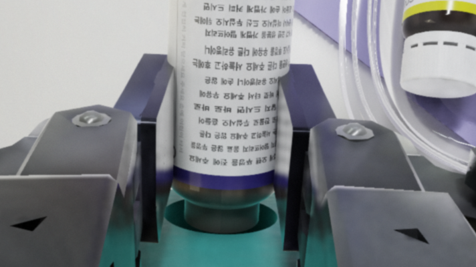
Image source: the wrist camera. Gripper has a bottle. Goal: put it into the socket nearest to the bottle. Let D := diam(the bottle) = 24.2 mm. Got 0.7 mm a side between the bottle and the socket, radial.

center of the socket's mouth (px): (220, 213)
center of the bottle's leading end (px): (221, 217)
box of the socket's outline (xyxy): [163, 196, 277, 234]
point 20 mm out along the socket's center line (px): (224, 125)
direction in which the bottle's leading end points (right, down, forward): [-0.05, 0.96, 0.27]
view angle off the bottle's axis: 66°
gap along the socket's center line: 0.9 mm
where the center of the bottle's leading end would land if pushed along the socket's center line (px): (221, 220)
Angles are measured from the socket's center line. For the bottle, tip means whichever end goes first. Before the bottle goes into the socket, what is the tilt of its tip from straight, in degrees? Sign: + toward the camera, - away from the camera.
-5°
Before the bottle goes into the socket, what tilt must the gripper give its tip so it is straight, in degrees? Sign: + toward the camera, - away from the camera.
+5°
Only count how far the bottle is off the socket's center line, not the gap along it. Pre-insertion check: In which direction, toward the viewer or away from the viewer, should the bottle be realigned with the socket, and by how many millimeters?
Away from the viewer, 4.8 mm
